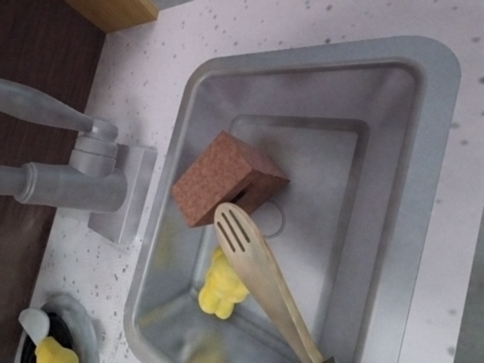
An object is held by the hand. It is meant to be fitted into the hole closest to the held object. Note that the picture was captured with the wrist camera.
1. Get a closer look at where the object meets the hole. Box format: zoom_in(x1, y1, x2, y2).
zoom_in(120, 103, 380, 363)
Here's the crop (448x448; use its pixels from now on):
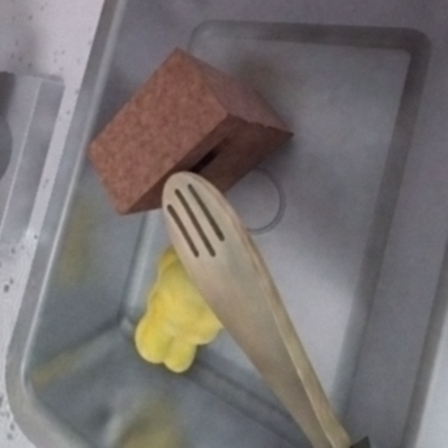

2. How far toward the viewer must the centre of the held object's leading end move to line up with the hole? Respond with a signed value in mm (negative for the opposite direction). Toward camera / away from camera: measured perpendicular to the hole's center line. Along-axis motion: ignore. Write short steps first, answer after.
Leading end at [170, 177], hole at [200, 165]
Gap along the axis ≈ 2.1 mm
Pushed straight in, it lands at [168, 172]
Its miss has a component of 11.2 px toward the viewer
Scale that way ≈ 0.82 px/mm
Offset = 11.2 / 0.82 = 13.7 mm
Answer: -13.7

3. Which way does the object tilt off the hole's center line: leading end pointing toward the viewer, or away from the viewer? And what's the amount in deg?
Toward, 1°

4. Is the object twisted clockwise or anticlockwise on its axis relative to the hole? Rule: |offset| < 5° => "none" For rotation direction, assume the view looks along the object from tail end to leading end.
Anticlockwise
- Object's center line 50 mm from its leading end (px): [246, 303]
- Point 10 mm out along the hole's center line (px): [213, 184]
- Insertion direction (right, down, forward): [-0.53, -0.76, 0.37]
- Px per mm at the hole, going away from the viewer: 0.8
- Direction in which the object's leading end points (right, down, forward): [-0.53, -0.77, 0.36]
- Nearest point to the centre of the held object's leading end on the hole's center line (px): [203, 169]
